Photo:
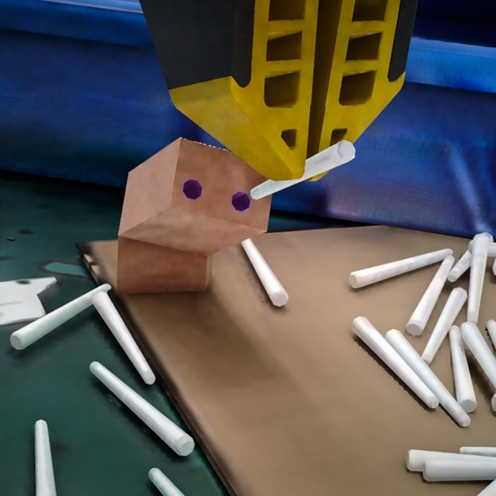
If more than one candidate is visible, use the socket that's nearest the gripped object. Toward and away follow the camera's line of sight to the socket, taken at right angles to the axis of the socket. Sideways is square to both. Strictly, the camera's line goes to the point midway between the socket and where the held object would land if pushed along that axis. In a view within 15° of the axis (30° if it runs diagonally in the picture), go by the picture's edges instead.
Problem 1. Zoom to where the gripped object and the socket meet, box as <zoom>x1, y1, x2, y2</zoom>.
<zoom>200, 150, 300, 250</zoom>
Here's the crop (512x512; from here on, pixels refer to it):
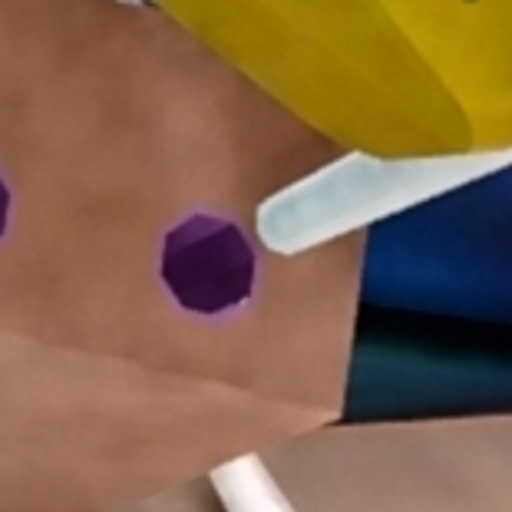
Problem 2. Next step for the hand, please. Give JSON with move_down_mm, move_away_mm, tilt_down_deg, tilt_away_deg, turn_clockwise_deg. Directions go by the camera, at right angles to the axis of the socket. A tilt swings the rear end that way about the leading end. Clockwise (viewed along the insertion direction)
{"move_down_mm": 0.2, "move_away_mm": -0.5, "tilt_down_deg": 0, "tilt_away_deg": -6, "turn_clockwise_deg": 0}
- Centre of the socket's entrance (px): [208, 265]
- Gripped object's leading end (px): [275, 228]
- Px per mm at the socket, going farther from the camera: 15.1
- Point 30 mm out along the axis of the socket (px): [418, 161]
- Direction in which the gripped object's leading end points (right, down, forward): [-0.48, 0.19, 0.86]
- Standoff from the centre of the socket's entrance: 9.3 mm
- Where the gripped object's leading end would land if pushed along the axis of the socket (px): [213, 259]
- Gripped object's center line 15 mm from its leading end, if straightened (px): [382, 175]
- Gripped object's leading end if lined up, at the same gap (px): [270, 234]
